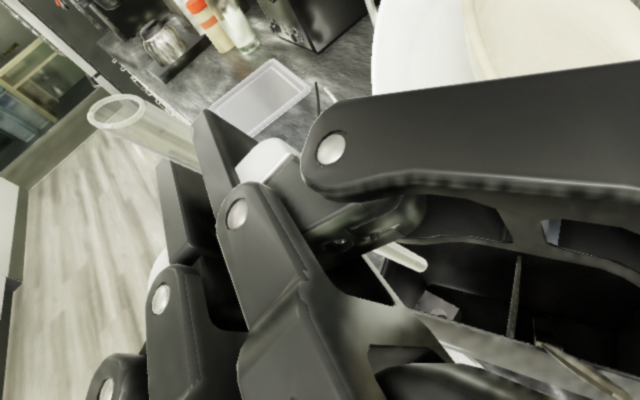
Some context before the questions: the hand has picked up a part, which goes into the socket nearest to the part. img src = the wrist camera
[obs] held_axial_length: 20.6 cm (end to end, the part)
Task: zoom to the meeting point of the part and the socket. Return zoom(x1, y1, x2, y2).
zoom(340, 200, 480, 340)
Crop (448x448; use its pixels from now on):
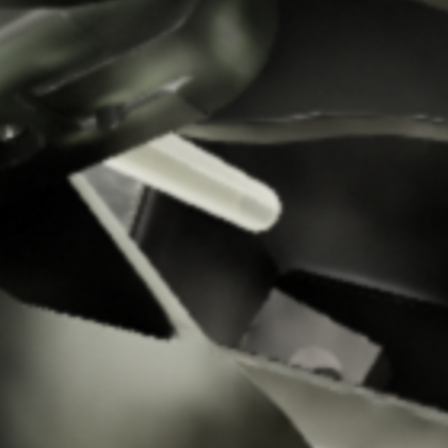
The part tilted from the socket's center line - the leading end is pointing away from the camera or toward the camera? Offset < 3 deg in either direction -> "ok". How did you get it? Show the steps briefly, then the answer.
Leading end at (256, 208)
50 mm back along its center line: (166, 162)
If it were straight, that would be at (201, 100)
The difference has a component of 34.9 px toward the camera
At about 4.86 px/mm, that's 34.9 / 4.86 = 7.2 mm
Its top leans asin(7.2 / 50) = 8° that way, so its leading end points away from the camera
So: Away
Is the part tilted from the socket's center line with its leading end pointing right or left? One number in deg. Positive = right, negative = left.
12
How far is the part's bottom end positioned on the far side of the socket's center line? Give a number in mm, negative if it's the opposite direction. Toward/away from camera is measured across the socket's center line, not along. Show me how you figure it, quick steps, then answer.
Leading end at (256, 208), socket at (314, 371)
Gap along the axis ≈ 93.9 mm
Pushed straight in, it lands at (323, 337)
Its miss has a component of 27.4 px away from the camera
Scale that way ≈ 3.73 px/mm
Offset = 27.4 / 3.73 = 7.3 mm
So: 7.3
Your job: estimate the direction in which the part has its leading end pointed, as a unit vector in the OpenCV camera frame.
[0.57, 0.32, 0.76]
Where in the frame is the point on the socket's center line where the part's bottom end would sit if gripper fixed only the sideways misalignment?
(243, 250)
